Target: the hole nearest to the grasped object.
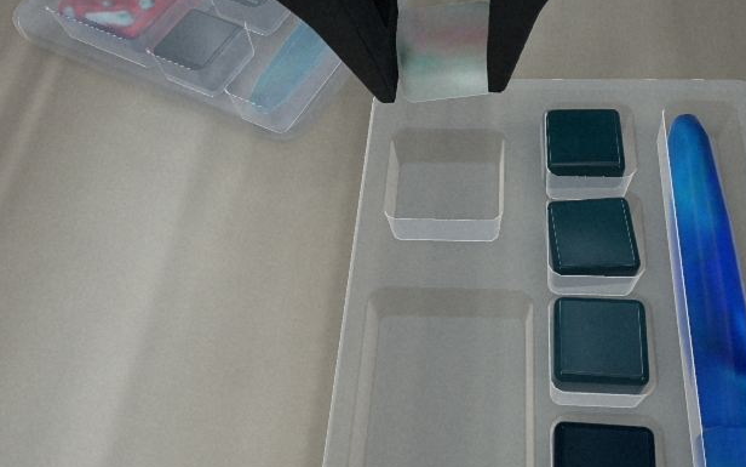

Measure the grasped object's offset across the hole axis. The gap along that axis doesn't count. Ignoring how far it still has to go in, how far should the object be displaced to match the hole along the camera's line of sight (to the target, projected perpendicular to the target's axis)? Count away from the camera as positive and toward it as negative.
-4 mm
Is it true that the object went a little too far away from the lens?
Yes
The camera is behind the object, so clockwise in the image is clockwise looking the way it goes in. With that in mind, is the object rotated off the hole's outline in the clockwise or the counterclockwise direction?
It's rotated off in the counterclockwise direction.
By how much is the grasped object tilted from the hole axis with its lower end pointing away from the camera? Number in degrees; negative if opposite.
-1
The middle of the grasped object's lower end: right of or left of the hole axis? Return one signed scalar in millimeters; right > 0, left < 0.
3
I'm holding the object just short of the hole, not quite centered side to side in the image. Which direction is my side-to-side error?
Rightward.
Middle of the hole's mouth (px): (445, 172)
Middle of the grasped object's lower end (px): (449, 69)
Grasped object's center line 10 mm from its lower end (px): (447, 31)
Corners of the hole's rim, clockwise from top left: (392, 128), (505, 130), (503, 219), (381, 217)
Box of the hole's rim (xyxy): [381, 128, 505, 219]
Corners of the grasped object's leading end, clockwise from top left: (399, 43), (492, 33), (504, 96), (404, 107)
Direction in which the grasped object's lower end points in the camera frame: [0.06, 0.48, 0.88]
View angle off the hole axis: 37°
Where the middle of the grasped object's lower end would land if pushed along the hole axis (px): (455, 158)
